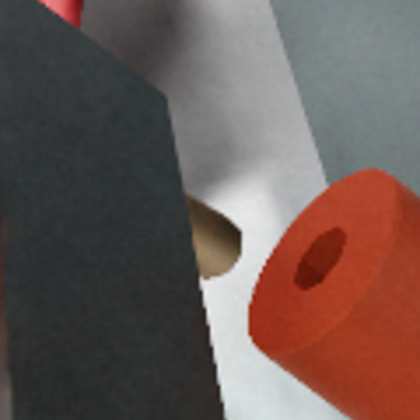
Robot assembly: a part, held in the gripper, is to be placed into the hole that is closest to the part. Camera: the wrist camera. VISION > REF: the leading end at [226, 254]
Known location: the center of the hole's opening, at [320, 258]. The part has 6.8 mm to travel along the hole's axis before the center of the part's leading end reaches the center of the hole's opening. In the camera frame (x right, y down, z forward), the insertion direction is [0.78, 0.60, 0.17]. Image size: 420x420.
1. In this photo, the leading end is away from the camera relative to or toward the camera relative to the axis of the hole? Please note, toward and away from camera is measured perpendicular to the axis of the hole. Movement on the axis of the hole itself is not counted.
Away
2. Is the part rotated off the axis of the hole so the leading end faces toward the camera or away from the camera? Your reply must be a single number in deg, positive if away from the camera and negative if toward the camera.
17.3
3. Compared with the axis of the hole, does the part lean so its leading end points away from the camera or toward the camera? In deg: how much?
17.3° away
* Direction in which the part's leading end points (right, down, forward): [0.74, 0.50, 0.46]
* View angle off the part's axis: 50.4°
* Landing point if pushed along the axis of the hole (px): [276, 292]
